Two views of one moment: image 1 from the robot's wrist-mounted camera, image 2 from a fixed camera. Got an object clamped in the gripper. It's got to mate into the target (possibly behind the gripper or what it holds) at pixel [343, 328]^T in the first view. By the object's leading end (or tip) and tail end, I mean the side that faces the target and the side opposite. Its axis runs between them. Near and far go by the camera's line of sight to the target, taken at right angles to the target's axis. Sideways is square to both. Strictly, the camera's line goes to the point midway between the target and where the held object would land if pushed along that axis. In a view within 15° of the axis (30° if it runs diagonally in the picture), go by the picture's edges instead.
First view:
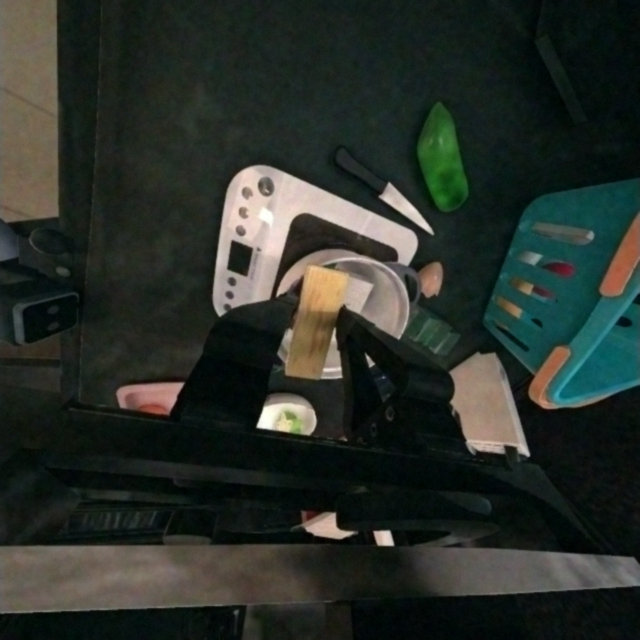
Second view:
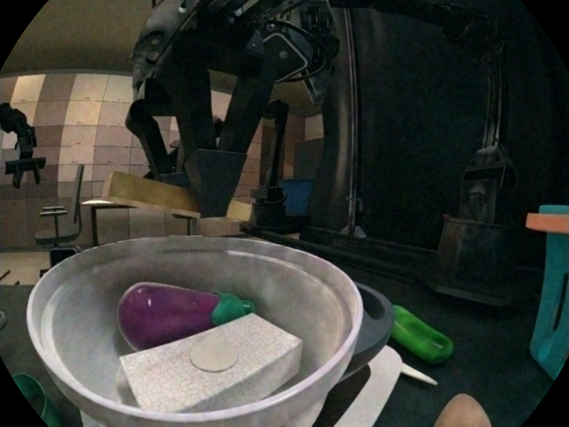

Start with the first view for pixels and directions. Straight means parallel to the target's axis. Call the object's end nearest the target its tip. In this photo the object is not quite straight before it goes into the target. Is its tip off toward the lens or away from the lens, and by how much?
Away from the lens, 13°

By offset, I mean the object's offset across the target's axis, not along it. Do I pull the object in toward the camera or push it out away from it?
Push it out away from the camera, 28 mm.

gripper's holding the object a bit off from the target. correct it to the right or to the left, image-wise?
to the right
